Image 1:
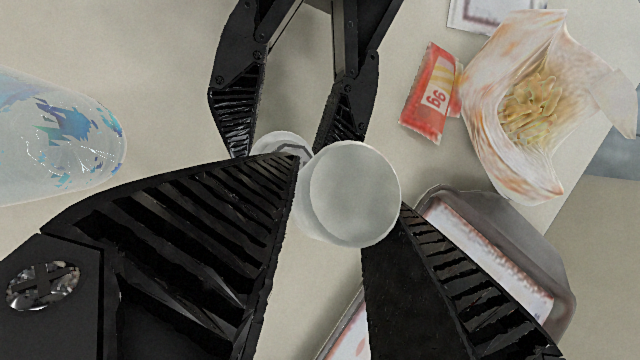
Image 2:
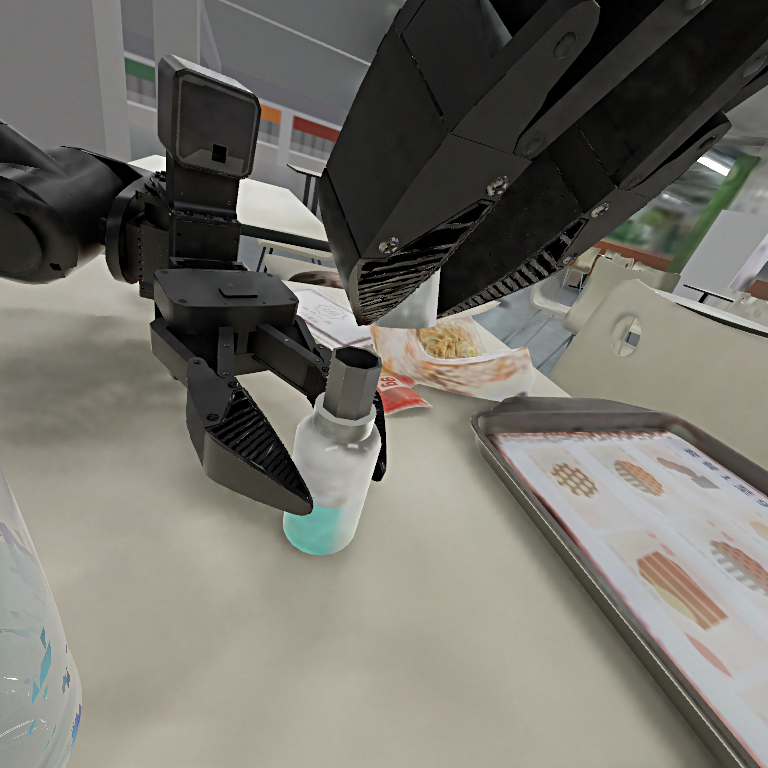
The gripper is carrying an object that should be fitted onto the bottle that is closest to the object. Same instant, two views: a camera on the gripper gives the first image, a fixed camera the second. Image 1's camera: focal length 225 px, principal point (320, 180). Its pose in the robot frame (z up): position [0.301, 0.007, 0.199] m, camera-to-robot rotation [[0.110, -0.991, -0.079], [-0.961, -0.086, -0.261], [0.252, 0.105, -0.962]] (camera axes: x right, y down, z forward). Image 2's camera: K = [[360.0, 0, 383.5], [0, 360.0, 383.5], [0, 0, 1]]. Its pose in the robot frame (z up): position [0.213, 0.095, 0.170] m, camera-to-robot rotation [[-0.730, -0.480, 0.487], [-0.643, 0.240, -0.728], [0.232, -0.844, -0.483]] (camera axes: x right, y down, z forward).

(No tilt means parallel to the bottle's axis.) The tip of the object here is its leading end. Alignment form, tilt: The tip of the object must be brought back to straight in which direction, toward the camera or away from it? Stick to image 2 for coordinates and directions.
The tip must be brought back 10.7° away from the camera.
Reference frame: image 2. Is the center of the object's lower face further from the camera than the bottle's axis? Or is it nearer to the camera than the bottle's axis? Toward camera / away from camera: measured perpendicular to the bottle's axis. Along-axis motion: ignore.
further
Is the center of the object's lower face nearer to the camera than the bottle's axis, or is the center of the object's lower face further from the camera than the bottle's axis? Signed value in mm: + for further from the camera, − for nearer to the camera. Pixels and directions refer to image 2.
+3
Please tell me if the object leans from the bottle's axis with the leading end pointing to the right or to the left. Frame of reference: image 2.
right
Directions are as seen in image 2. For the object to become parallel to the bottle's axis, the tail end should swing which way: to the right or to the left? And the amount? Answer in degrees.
12.1° right
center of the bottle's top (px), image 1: (291, 168)
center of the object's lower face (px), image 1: (324, 200)
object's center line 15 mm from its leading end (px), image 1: (340, 196)
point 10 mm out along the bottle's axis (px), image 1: (295, 170)
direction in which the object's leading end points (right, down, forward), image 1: [-0.29, 0.17, 0.94]
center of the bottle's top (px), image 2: (357, 357)
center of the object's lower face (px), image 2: (400, 322)
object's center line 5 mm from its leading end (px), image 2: (401, 309)
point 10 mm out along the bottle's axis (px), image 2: (362, 334)
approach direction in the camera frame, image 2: [-0.23, 0.84, 0.48]
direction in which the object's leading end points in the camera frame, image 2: [-0.03, 0.95, 0.32]
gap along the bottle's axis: 18 mm
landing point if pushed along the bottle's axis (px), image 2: (389, 362)
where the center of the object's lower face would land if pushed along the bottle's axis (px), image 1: (312, 192)
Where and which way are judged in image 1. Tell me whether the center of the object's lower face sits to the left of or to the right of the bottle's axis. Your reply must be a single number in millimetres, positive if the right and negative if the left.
+9
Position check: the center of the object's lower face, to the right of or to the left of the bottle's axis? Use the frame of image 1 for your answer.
right
